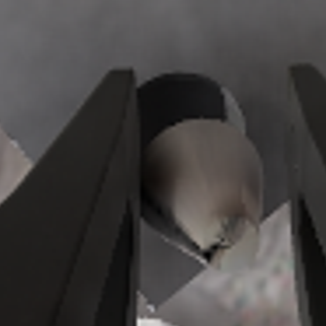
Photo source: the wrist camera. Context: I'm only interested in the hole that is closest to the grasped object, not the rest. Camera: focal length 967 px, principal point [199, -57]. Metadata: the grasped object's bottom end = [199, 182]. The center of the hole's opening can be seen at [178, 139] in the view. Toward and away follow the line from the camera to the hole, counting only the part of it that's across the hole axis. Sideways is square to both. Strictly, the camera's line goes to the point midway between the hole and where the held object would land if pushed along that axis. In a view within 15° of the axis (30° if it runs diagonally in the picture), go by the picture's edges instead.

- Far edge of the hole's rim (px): [212, 195]
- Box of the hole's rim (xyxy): [109, 71, 245, 207]
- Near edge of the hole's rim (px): [143, 82]
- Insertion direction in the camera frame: [-0.19, -0.08, 0.98]
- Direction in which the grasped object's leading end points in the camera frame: [-0.19, -0.11, 0.97]
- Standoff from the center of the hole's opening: 8.4 mm
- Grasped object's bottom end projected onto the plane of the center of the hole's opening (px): [186, 161]
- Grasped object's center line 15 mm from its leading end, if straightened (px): [226, 228]
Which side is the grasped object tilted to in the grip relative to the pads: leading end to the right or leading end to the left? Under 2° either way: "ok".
Left
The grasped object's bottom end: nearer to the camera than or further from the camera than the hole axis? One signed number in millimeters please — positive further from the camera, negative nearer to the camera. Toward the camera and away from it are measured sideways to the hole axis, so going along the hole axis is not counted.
3.1
